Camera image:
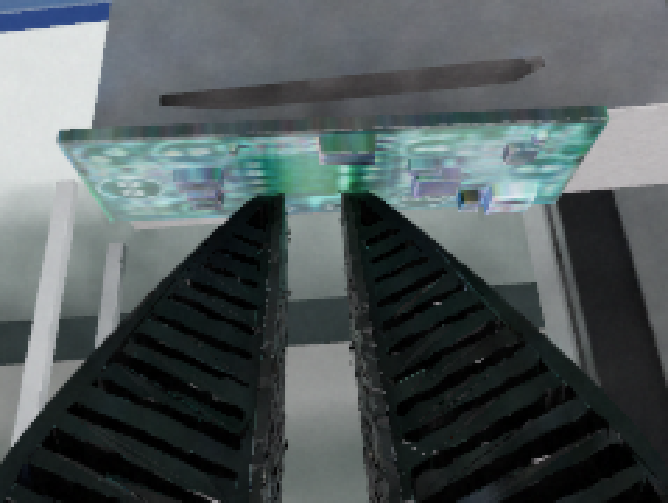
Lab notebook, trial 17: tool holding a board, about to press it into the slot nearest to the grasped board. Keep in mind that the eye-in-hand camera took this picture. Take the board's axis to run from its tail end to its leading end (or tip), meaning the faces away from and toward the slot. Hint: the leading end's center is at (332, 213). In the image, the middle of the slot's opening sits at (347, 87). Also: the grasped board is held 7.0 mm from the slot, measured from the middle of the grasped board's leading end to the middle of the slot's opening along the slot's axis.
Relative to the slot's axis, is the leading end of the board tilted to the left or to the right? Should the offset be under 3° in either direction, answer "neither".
Left

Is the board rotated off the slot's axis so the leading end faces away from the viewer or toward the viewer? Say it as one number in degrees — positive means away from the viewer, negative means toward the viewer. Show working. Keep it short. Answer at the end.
Leading end at (332, 213)
30 mm back along its center line: (331, 136)
If it were straight, that would be at (301, 113)
The difference has a component of 28.9 px toward the viewer
At about 7.3 px/mm, that's 28.9 / 7.3 = 4.0 mm
Its tail end leans asin(4.0 / 30) = 8° that way, so its leading end points away from the viewer
So: 8

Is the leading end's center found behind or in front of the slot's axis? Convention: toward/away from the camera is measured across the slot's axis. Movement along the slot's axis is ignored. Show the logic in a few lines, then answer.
Leading end at (332, 213), slot at (347, 87)
Gap along the axis ≈ 7.0 mm
Pushed straight in, it lands at (338, 231)
Its miss has a component of 136.6 px toward the viewer
Scale that way ≈ 5.61 px/mm
Offset = 136.6 / 5.61 = 24.3 mm
So: In front

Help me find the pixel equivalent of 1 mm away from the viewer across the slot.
5.0
